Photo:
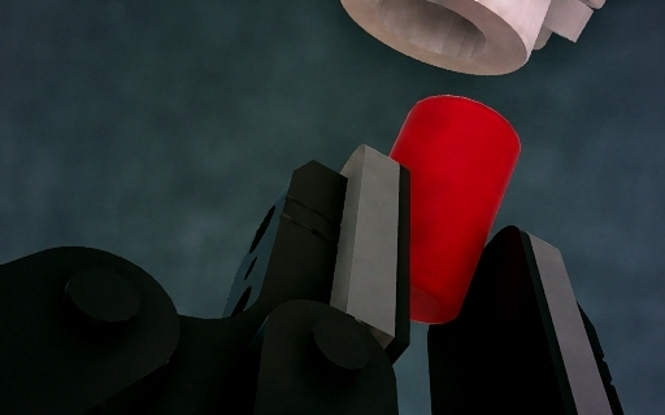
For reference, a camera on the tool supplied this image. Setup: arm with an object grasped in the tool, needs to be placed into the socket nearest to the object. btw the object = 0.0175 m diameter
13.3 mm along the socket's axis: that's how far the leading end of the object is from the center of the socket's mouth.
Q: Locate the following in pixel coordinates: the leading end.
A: x=465, y=128

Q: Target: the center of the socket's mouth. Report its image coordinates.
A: x=431, y=28

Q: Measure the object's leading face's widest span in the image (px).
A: 117 px

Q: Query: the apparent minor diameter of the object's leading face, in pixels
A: 62 px

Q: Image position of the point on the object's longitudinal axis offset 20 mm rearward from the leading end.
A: x=418, y=240

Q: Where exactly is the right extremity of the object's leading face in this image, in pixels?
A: x=520, y=151

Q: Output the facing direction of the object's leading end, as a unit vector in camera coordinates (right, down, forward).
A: [0.40, -0.83, 0.39]

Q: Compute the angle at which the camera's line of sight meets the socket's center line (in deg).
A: 68 degrees

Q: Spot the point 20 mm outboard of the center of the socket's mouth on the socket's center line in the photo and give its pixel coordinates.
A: x=383, y=144

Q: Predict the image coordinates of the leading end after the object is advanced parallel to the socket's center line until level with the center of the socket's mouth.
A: x=496, y=50

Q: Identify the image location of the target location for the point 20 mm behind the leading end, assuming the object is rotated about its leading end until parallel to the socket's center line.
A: x=417, y=250

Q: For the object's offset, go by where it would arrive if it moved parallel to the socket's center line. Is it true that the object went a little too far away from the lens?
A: No

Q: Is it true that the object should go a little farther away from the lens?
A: Yes

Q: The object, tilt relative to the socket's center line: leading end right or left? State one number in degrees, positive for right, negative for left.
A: 2

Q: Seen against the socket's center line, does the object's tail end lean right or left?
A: Left

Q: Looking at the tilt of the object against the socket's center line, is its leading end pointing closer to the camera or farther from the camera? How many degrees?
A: Farther, 15 degrees

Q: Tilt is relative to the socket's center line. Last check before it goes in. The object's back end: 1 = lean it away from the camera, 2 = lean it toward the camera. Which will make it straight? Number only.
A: 1

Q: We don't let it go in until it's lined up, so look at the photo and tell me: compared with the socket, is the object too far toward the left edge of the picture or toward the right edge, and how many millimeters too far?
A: Toward the right edge, 11 mm

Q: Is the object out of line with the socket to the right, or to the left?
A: right
